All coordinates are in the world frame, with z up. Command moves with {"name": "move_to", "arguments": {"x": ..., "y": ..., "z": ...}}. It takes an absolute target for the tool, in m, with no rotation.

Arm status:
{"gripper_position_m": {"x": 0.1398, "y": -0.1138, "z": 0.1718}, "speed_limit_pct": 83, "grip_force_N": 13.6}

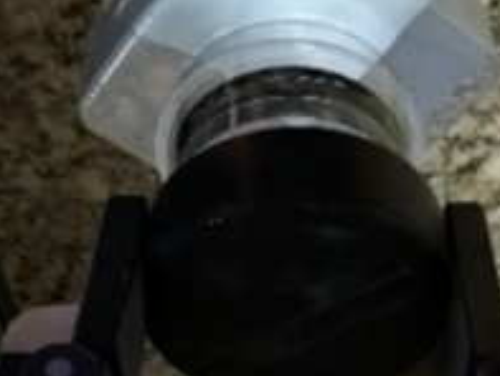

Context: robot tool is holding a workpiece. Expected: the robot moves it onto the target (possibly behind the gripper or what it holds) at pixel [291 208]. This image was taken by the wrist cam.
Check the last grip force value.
13.6 N

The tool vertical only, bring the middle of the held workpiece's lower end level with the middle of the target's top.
{"name": "move_to", "arguments": {"x": 0.1398, "y": -0.1138, "z": 0.1606}}
